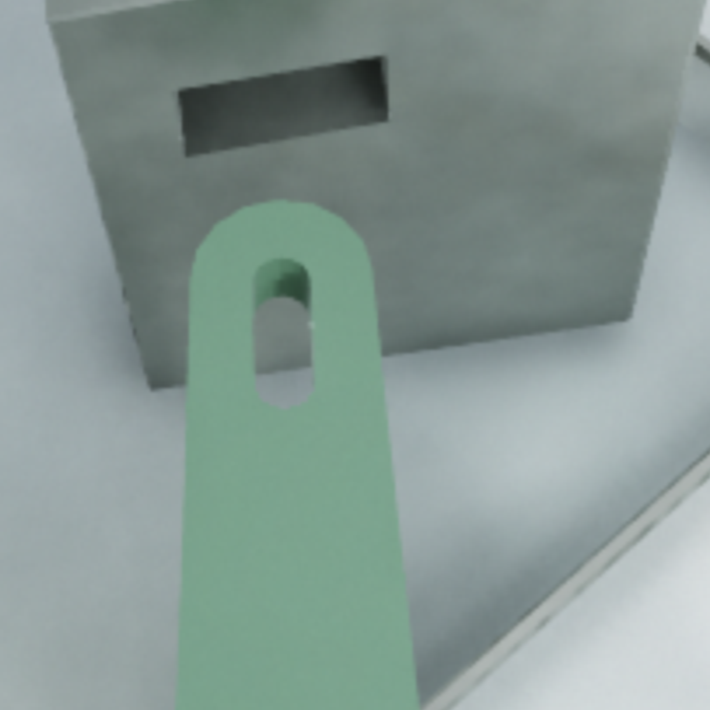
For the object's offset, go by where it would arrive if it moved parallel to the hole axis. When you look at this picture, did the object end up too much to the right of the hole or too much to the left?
left
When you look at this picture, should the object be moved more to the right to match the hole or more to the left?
right
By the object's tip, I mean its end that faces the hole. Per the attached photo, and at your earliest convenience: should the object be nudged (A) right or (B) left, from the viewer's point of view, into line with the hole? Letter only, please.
A
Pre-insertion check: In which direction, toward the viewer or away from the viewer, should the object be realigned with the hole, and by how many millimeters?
Toward the viewer, 1.5 mm
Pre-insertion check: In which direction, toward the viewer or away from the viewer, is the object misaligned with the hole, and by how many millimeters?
Away from the viewer, 1.5 mm
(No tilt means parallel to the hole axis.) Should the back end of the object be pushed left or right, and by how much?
Right, 4°
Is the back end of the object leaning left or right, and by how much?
Left, 4°
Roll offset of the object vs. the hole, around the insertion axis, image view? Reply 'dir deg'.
cw 4
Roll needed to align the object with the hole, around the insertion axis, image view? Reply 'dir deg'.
ccw 4
